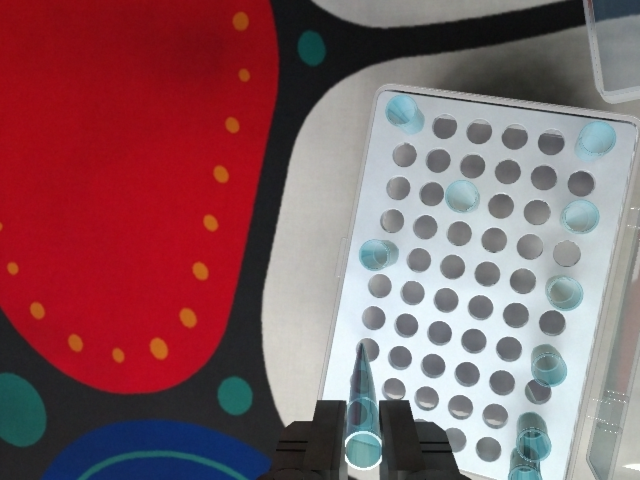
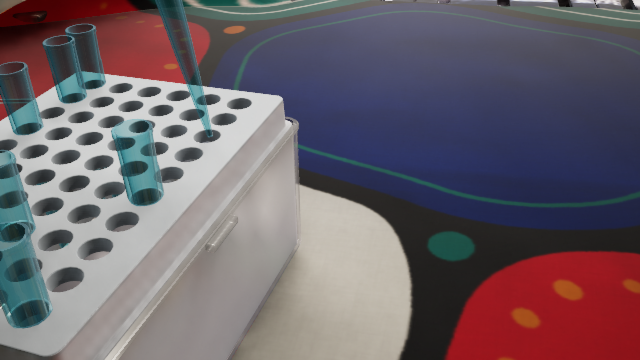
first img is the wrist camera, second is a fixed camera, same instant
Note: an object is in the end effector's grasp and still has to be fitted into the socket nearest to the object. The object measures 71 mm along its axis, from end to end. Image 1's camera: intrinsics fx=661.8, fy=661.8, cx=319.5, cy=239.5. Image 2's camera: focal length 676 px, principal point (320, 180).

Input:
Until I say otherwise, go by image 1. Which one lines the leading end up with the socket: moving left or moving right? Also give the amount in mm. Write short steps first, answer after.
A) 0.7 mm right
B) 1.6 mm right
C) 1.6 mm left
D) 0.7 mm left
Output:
Leading end at (361, 344), socket at (367, 349)
Gap along the axis ≈ 0.9 mm
Pushed straight in, it lands at (362, 344)
Its miss has a component of 5.0 px left
Scale that way ≈ 3.06 px/mm
Offset = 5.0 / 3.06 = 1.6 mm
So: B
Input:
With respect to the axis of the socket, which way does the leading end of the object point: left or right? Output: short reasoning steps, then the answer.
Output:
Leading end at (361, 344)
50 mm back along its center line: (362, 409)
If it were straight, that would be at (318, 379)
The difference has a component of 42.4 px right
At about 3.95 px/mm, that's 42.4 / 3.95 = 10.7 mm
Its tail end leans asin(10.7 / 50) = 12° that way, so its leading end points left
So: left
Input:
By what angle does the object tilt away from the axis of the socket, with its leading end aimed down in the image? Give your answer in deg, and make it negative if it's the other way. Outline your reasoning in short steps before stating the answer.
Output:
Leading end at (361, 344)
50 mm back along its center line: (362, 409)
If it were straight, that would be at (318, 379)
The difference has a component of 29.2 px down in the image
At about 4.05 px/mm, that's 29.2 / 4.05 = 7.2 mm
Its tail end leans asin(7.2 / 50) = 8° that way, so its leading end points up in the image
So: -8
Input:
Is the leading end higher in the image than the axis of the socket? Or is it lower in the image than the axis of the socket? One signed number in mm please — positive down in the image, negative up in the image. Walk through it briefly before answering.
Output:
Leading end at (361, 344), socket at (367, 349)
Gap along the axis ≈ 0.9 mm
Pushed straight in, it lands at (362, 344)
Its miss has a component of 5.4 px up in the image
Scale that way ≈ 3.11 px/mm
Offset = 5.4 / 3.11 = 1.7 mm
So: -1.7
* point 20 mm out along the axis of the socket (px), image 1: (353, 362)
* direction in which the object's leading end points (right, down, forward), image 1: [0.06, -0.16, 0.99]
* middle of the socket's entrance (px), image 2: (206, 136)
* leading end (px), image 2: (210, 136)
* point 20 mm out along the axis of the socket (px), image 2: (197, 69)
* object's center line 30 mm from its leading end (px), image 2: (177, 29)
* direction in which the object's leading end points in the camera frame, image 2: [0.22, 0.90, 0.37]
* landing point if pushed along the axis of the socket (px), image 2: (210, 139)
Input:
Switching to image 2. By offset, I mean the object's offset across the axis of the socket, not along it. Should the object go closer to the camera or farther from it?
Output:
Farther
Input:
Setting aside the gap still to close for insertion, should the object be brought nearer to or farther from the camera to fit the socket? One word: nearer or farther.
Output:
farther
